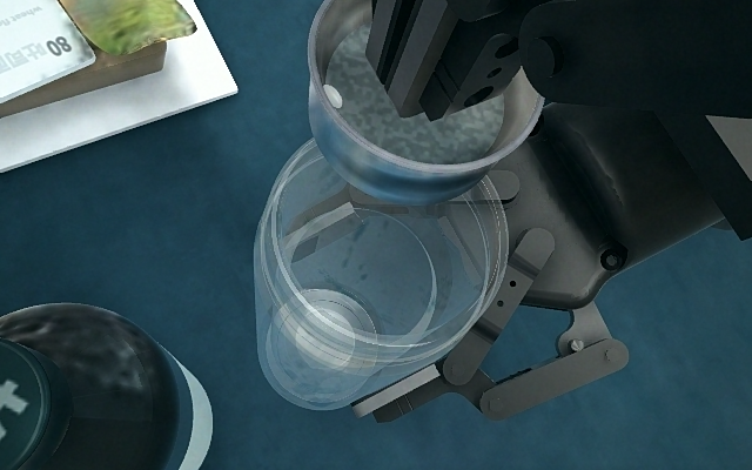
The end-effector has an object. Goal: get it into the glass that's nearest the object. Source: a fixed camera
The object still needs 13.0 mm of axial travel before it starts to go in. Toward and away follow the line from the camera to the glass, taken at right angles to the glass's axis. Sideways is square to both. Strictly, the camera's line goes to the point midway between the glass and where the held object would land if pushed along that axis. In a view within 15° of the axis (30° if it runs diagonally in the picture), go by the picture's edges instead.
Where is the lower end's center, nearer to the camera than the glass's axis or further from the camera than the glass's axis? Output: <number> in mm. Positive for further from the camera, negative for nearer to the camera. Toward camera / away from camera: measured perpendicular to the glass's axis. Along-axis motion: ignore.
22.3
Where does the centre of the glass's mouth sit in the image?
(391,225)
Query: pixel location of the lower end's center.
(407,114)
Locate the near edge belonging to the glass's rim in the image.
(344,323)
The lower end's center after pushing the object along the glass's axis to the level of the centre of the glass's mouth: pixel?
(396,139)
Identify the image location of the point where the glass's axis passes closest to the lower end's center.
(403,206)
